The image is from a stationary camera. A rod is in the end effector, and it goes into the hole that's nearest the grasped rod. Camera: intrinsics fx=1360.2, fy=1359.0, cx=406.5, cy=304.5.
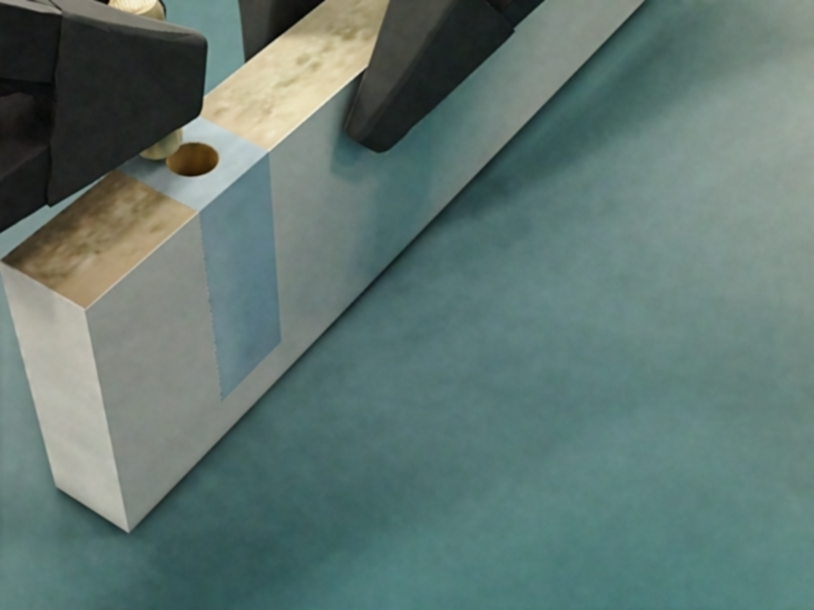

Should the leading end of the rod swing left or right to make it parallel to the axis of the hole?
left
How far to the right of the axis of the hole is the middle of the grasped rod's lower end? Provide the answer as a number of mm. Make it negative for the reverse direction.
-4.9
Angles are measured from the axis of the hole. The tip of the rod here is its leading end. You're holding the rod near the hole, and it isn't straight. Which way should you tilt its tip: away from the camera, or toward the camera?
away
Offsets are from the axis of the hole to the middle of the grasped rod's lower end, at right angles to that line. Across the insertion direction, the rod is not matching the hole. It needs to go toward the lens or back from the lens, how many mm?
Toward the lens, 1.9 mm.
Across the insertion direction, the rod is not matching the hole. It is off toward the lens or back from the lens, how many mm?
Back from the lens, 1.9 mm.
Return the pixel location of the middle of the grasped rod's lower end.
[158, 146]
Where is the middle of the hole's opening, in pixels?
[192, 159]
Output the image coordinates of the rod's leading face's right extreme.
[184, 143]
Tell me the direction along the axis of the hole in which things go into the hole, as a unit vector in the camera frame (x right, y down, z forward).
[-0.05, 0.69, 0.73]
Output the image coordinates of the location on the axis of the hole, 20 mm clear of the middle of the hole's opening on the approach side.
[183, 50]
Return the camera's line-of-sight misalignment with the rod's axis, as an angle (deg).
54 deg
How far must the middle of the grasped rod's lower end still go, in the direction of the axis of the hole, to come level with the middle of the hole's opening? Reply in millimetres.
1.6 mm
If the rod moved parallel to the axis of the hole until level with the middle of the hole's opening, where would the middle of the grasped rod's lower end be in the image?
[159, 154]
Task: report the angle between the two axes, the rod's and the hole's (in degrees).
4 deg
